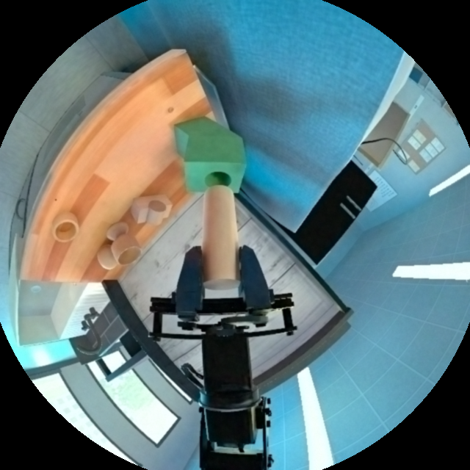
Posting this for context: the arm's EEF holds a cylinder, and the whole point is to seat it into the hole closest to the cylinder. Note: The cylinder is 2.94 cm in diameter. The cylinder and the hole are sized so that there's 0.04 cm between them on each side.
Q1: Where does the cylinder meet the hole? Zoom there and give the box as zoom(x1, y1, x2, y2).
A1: zoom(130, 130, 320, 320)
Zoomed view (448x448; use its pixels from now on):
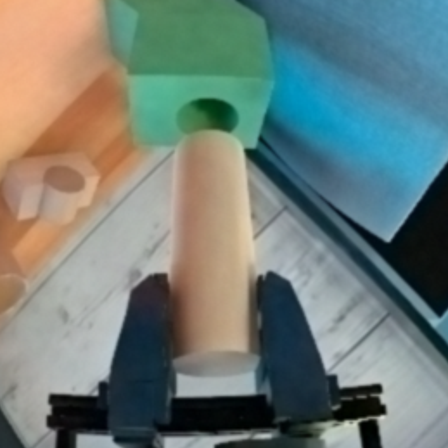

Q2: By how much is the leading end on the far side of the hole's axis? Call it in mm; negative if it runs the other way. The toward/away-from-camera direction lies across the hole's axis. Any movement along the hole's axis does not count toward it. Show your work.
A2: Leading end at (209, 155), hole at (207, 119)
Gap along the axis ≈ 27.3 mm
Pushed straight in, it lands at (208, 108)
Its miss has a component of 11.5 px closer to the camera
Scale that way ≈ 1.41 px/mm
Offset = 11.5 / 1.41 = 8.2 mm
Answer: -8.2

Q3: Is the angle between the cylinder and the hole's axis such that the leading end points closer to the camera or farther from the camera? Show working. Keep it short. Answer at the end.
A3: If it were straight, the cylinder would be seen about 54° from end-on
It's seen about 44° from end-on
Its rear end leans 54 - 44 = 10° closer to the camera, so its leading end points farther from the camera
Answer: Farther

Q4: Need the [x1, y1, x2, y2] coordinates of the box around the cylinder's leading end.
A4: [174, 129, 244, 178]

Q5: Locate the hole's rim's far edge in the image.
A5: (207, 139)

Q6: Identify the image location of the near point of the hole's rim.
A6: (206, 97)

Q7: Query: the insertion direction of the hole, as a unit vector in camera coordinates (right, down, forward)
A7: [-0.07, -0.92, 0.39]

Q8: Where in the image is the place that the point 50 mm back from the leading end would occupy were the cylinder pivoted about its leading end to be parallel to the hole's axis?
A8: (212, 267)

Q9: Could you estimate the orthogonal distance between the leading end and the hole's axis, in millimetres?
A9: 8.2 mm
